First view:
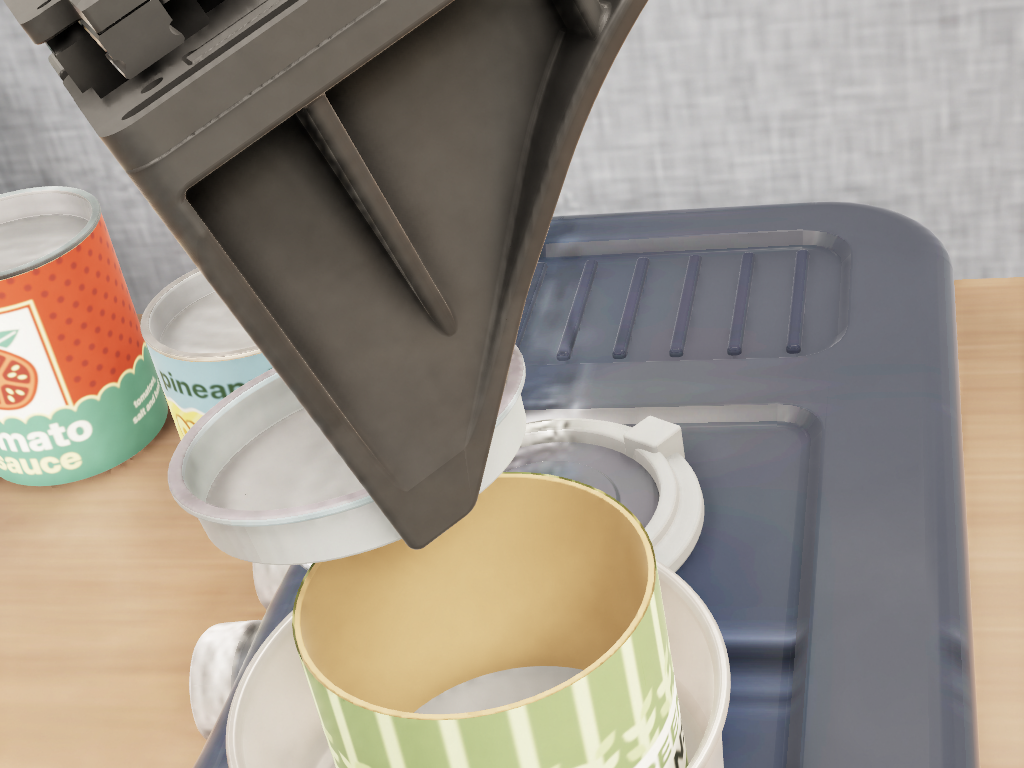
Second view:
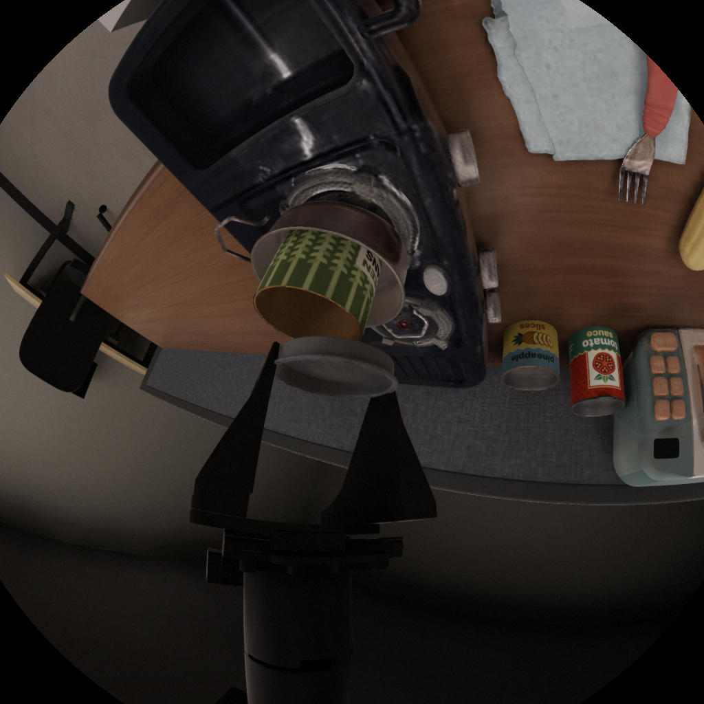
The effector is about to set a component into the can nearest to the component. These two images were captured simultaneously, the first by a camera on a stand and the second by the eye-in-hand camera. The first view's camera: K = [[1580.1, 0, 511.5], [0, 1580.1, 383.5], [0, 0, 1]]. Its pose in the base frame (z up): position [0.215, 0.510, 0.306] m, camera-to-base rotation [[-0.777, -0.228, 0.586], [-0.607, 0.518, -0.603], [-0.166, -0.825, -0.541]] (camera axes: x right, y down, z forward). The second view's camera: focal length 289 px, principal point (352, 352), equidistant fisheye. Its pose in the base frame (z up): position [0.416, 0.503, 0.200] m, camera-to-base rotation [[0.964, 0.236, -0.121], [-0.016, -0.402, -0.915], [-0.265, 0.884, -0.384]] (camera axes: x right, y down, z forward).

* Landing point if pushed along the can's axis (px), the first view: (386, 543)
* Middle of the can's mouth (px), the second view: (306, 321)
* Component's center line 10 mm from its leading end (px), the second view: (333, 380)
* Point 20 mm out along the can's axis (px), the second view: (294, 354)
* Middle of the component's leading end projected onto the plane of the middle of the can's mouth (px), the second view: (345, 331)
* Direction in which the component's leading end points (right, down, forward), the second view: [0.11, -0.92, 0.38]
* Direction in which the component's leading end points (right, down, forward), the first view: [0.28, 0.86, 0.43]
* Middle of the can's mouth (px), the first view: (472, 584)
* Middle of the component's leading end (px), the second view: (335, 361)
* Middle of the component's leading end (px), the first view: (365, 465)

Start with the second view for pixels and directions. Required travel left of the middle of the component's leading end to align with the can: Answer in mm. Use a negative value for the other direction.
21

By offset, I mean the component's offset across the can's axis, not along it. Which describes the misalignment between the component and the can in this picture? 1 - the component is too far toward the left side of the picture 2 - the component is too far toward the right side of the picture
2
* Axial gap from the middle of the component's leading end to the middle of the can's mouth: 17 mm
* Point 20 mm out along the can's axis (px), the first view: (450, 492)
